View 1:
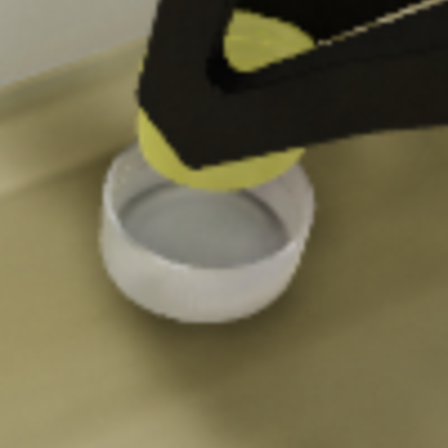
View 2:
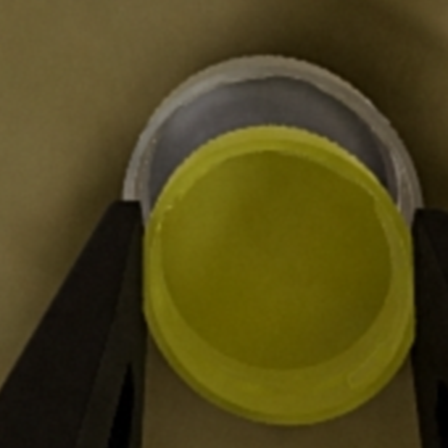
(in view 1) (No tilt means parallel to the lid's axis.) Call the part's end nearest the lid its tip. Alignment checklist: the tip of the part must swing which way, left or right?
left
